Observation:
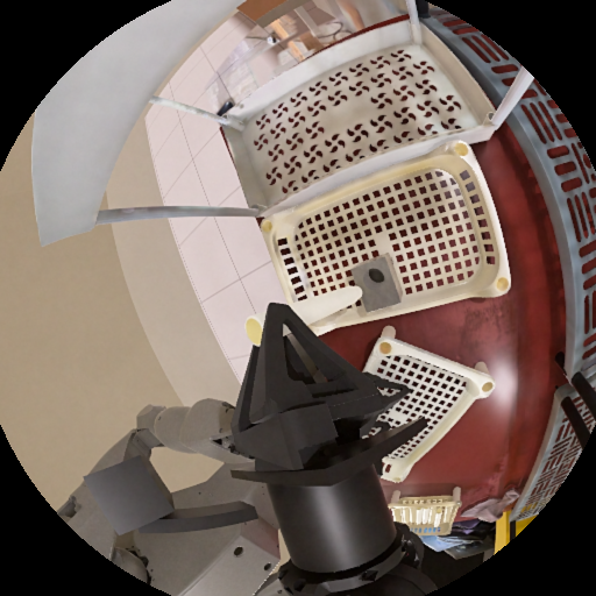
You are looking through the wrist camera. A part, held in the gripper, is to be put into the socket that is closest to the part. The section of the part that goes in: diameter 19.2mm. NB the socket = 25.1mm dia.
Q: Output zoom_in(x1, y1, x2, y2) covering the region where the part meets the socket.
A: zoom_in(280, 240, 400, 360)
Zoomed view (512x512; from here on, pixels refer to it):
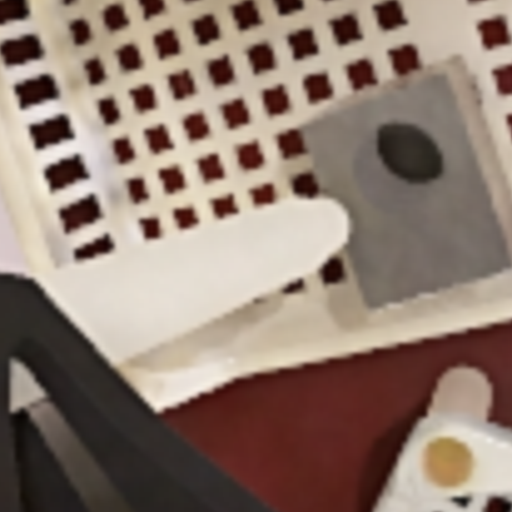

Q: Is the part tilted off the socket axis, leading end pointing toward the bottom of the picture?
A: yes

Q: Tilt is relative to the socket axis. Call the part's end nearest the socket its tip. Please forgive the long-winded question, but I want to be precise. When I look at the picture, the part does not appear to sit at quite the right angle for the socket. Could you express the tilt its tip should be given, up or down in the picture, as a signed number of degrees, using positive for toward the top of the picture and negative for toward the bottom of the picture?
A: +3°

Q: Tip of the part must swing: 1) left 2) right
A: 1

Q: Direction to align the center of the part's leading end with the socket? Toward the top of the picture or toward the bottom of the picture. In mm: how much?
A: up, 13.6 mm

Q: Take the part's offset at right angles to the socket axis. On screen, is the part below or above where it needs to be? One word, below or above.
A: below
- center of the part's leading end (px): (323, 225)
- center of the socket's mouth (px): (398, 169)
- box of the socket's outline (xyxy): [352, 122, 444, 214]
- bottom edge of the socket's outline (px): (393, 214)
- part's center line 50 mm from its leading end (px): (224, 264)
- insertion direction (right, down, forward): [0.46, -0.28, 0.84]
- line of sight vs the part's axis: 27°
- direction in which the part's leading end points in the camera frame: [0.64, -0.19, 0.74]

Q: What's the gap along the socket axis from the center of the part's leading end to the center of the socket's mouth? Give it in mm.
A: Unclear from nearly end-on: about 8 to 35 mm. A side view would help.
